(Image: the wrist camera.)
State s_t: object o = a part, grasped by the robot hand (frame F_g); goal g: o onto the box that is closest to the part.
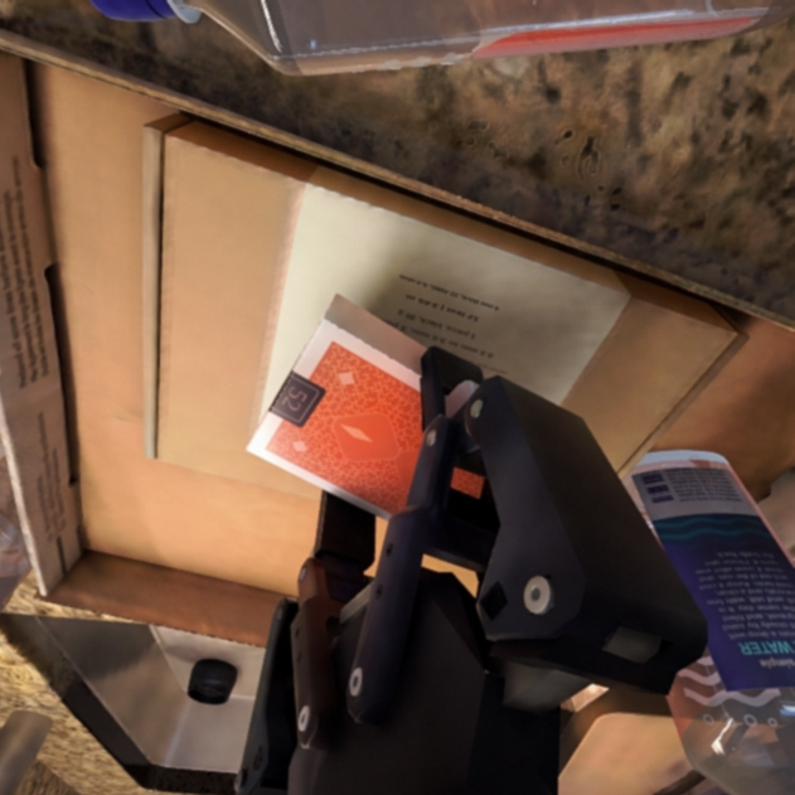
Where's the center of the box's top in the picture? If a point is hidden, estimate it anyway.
x=404, y=406
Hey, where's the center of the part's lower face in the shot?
x=402, y=422
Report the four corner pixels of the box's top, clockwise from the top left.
x=141, y=121, x=754, y=337, x=548, y=563, x=140, y=458
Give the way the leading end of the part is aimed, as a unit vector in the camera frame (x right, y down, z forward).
[0.12, -0.59, 0.80]
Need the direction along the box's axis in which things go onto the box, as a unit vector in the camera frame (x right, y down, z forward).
[0.06, -0.61, 0.79]
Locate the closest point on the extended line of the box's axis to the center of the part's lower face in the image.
x=400, y=454
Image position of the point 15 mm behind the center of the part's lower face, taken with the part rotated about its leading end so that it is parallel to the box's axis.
x=400, y=449
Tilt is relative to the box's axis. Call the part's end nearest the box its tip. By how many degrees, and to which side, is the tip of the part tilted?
4° to the right
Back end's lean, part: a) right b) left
b
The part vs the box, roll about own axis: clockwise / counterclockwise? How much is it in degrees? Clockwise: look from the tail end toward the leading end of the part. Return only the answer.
Clockwise, 14°
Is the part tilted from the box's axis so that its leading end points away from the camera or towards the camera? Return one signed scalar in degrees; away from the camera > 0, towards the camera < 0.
+1
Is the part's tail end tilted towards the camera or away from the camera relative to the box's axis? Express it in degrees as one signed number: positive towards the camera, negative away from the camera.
+1
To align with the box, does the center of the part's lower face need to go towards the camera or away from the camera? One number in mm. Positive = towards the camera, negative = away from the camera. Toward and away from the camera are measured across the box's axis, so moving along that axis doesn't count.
-17.1
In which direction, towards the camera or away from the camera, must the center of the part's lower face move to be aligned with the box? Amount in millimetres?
Away, 17.1 mm
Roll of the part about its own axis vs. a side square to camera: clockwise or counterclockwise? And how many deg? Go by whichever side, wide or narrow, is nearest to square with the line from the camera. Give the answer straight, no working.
Clockwise, 25°
